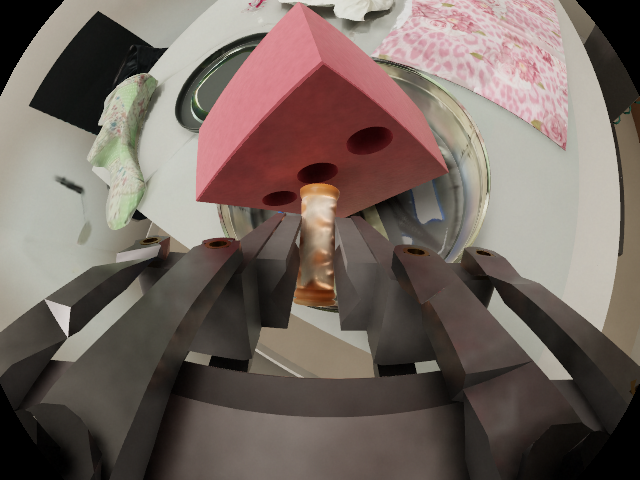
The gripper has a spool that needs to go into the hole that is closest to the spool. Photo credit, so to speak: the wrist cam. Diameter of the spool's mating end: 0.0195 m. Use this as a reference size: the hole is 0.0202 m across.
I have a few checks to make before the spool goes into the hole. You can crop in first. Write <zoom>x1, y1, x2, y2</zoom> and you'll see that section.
<zoom>230, 150, 430, 350</zoom>
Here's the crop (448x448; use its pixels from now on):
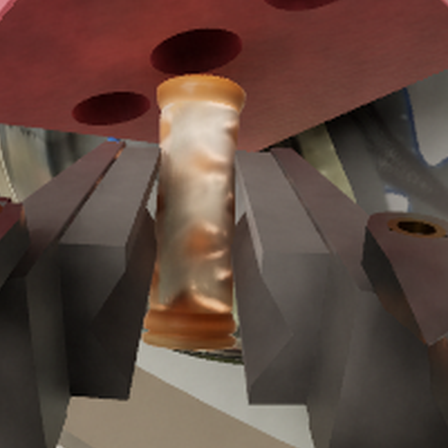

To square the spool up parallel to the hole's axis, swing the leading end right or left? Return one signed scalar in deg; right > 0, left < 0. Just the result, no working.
-13

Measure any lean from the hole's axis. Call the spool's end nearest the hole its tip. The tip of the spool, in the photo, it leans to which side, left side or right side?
right

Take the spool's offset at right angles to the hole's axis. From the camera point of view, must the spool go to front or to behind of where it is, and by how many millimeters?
To front, 6.5 mm

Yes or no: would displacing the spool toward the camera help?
Yes
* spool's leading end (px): [201, 90]
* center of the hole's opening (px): [196, 53]
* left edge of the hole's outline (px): [150, 62]
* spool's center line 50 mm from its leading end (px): [190, 320]
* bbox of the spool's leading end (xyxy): [157, 73, 245, 104]
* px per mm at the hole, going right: 4.7
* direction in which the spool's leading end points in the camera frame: [0.05, -0.99, 0.15]
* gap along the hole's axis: 6.0 mm
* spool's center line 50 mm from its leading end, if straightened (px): [245, 316]
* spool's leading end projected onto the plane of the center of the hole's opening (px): [196, 66]
